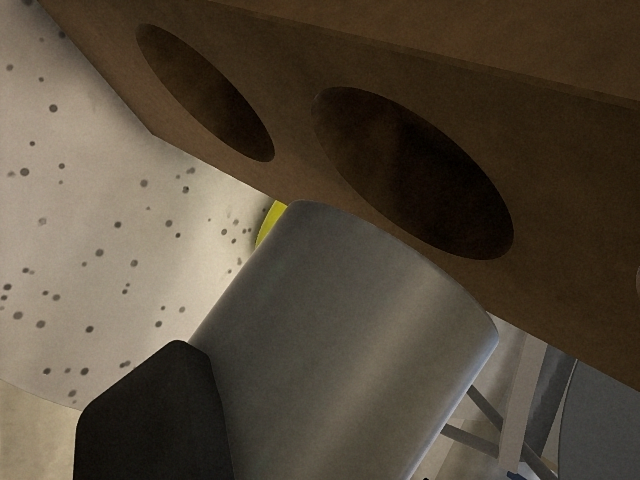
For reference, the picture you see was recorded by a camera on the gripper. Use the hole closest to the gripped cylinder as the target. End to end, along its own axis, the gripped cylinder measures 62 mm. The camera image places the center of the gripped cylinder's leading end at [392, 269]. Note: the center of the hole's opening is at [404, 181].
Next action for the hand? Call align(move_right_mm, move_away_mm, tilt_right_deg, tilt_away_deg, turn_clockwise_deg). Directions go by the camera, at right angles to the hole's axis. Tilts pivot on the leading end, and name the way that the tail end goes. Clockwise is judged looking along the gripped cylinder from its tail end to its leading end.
align(-8.2, 0.1, -4, -4, 0)
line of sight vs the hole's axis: 66.1 degrees
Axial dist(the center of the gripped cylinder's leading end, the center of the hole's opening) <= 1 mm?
no
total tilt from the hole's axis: 5.5 degrees
